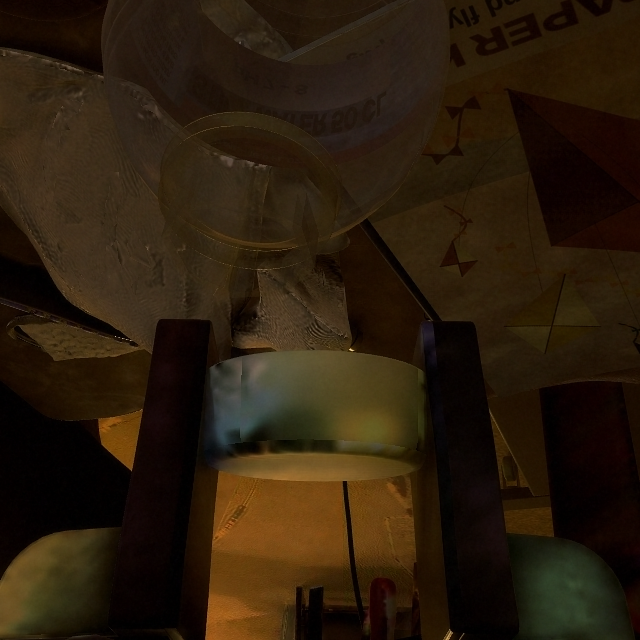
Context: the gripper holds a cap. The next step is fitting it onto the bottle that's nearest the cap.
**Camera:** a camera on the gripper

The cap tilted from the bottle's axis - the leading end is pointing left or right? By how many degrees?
Left, 7 degrees
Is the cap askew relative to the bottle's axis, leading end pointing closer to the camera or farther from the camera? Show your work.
If it were straight, the cap would be seen about 59° from end-on
It's seen about 75° from end-on
Its rear end leans 75 - 59 = 16° farther from the camera, so its leading end points closer to the camera
Final answer: Closer
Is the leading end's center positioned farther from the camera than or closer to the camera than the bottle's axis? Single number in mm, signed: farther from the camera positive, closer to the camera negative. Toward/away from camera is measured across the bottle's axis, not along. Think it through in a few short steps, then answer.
Leading end at [315, 382], bottle at [238, 252]
Gap along the axis ≈ 24.8 mm
Pushed straight on, it lands at [331, 239]
Its miss has a component of 28.2 px closer to the camera
Scale that way ≈ 4.34 px/mm
Offset = 28.2 / 4.34 = 6.5 mm
Final answer: -6.5
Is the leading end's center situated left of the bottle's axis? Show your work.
Leading end at [315, 382], bottle at [238, 252]
Gap along the axis ≈ 24.8 mm
Pushed straight on, it lands at [331, 239]
Its miss has a component of 89.7 px right
Scale that way ≈ 6.6 px/mm
Offset = 89.7 / 6.6 = 13.6 mm
Final answer: No
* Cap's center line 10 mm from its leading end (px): [314, 460]
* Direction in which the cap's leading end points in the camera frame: [0.01, -0.94, 0.33]
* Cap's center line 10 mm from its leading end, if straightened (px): [307, 453]
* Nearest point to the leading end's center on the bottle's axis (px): [209, 390]
